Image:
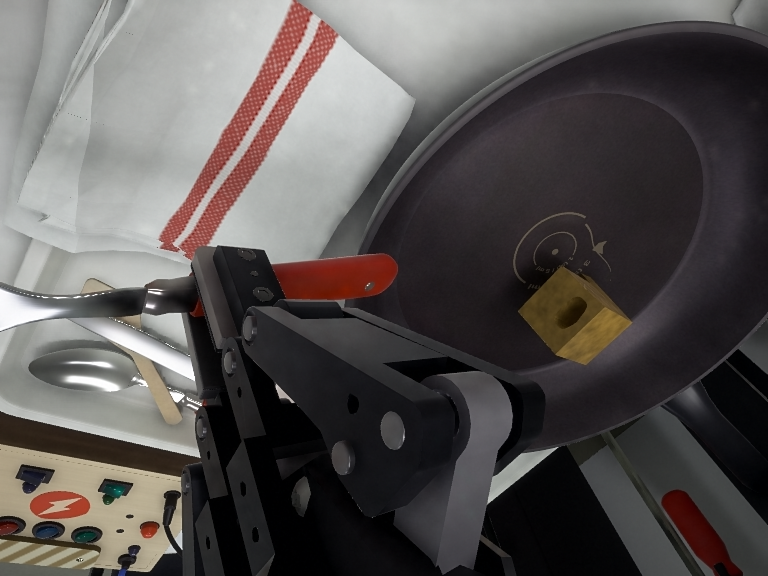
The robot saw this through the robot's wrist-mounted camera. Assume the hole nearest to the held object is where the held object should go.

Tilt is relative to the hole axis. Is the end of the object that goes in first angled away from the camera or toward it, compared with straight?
away

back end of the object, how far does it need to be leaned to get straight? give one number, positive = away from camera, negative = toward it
+9.6°

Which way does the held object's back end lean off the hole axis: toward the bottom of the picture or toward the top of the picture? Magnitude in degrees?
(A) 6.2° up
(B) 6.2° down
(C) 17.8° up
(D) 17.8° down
D

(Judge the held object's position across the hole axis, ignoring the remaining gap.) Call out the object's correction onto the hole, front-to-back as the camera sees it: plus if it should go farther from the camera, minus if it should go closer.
-1 mm

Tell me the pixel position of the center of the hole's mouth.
[570, 313]

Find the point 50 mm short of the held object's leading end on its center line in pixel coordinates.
[295, 284]

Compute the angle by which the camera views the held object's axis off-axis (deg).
42.8°

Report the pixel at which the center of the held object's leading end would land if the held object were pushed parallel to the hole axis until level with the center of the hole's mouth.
[556, 337]
